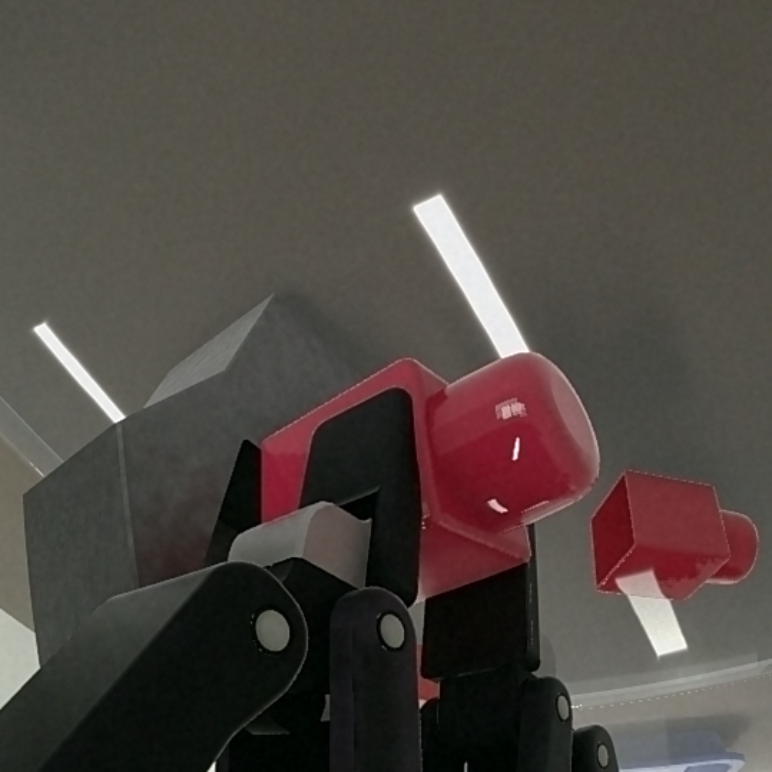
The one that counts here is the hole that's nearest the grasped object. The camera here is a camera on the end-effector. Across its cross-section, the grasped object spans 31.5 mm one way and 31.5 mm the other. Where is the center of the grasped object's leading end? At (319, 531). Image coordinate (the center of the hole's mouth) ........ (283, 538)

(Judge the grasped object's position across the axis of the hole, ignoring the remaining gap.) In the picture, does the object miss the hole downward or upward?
It misses downward in the picture.
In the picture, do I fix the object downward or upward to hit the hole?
Fix it upward in the picture.
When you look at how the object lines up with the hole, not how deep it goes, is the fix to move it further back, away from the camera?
Yes
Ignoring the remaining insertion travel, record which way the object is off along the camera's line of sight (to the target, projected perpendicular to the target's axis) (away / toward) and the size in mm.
Toward, 5.0 mm
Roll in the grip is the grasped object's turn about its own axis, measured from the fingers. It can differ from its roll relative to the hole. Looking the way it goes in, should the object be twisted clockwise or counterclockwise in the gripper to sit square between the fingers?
It should be twisted clockwise in the gripper.
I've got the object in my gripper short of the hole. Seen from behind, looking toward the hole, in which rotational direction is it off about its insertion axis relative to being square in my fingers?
Counter-clockwise
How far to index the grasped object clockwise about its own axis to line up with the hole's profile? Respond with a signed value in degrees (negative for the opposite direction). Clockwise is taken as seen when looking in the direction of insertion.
14.8
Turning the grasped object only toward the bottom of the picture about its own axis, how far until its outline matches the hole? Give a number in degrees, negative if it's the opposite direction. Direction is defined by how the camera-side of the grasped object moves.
-14.8
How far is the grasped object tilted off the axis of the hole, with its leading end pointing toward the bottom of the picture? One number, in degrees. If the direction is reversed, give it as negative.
2.0
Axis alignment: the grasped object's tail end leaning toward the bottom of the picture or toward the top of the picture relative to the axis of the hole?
Up
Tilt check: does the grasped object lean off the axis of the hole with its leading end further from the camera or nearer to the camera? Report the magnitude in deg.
Nearer, 2.0 degrees
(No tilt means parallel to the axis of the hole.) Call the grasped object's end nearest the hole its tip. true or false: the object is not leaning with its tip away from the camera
true
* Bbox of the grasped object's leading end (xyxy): [260, 438, 377, 617]
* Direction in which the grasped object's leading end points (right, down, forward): [-0.76, 0.46, 0.46]
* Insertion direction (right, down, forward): [-0.76, 0.43, 0.49]
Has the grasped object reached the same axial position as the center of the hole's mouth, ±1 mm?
No
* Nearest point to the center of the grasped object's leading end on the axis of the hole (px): (332, 519)
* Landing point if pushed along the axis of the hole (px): (270, 549)
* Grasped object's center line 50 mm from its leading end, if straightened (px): (537, 442)
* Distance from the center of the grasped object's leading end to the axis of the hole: 5.2 mm
